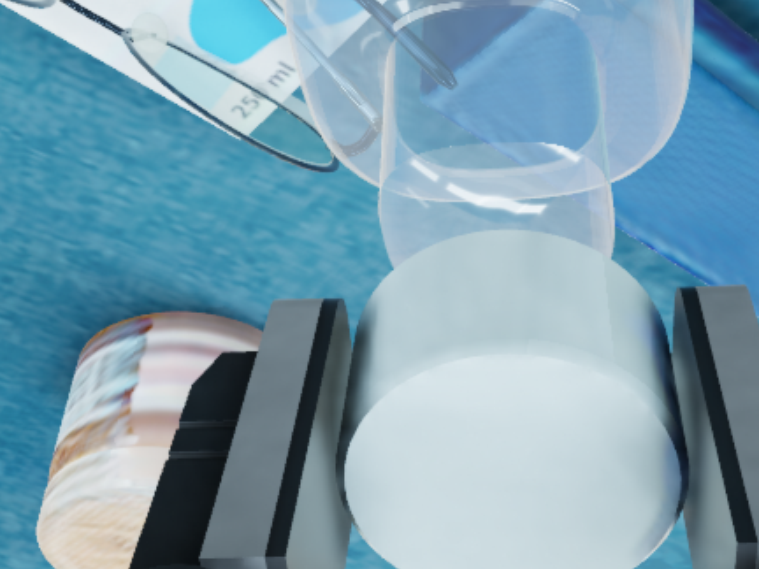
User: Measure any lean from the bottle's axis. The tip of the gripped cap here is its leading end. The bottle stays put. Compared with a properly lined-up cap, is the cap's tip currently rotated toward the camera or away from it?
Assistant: The tip is rotated 14° away from the camera.
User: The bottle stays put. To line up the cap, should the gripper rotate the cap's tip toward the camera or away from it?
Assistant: Rotate the tip 14° toward the camera.
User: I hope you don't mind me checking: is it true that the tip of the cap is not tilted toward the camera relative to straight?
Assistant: Yes
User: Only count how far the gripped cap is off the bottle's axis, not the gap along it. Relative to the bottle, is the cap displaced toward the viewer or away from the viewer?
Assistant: Away from the viewer
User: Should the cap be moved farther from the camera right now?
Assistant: No
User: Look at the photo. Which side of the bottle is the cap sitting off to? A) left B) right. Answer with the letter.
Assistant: B
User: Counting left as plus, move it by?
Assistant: 1.0 mm
